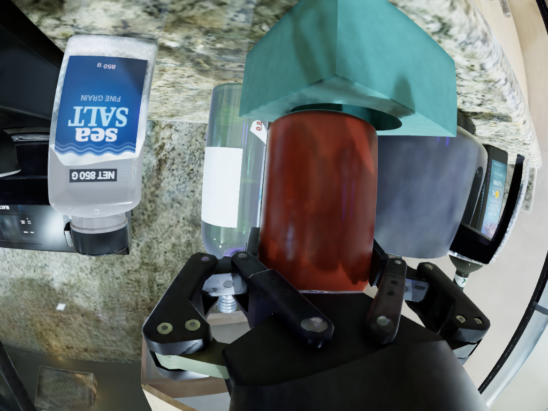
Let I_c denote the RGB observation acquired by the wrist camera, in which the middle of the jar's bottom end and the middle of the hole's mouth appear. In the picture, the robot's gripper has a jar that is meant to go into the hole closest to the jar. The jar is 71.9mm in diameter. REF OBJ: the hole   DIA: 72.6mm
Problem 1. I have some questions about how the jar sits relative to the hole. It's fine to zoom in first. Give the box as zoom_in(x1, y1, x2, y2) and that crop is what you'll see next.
zoom_in(210, 30, 500, 320)
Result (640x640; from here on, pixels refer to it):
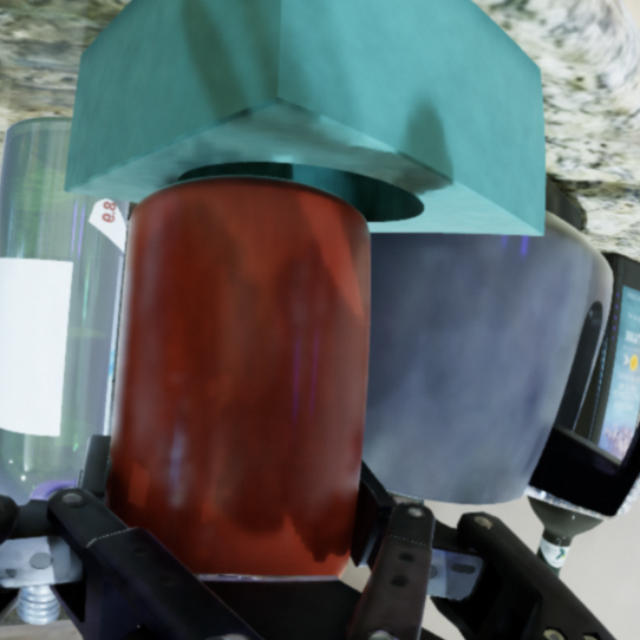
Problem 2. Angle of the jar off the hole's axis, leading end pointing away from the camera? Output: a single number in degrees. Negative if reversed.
11
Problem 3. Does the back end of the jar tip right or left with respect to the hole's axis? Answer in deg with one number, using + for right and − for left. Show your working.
Leading end at (249, 219)
50 mm back along its center line: (241, 385)
If it were straight, that would be at (231, 382)
The difference has a component of 11.1 px right
At about 3.36 px/mm, that's 11.1 / 3.36 = 3.3 mm
Its back end leans asin(3.3 / 50) = 4° that way, so its leading end points left
Final answer: 4
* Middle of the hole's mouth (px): (300, 196)
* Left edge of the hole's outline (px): (179, 185)
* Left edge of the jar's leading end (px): (138, 217)
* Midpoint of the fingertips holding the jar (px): (221, 461)
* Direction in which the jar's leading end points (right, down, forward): [0.08, -1.00, 0.02]
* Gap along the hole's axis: 8.0 mm
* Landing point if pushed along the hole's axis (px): (252, 194)
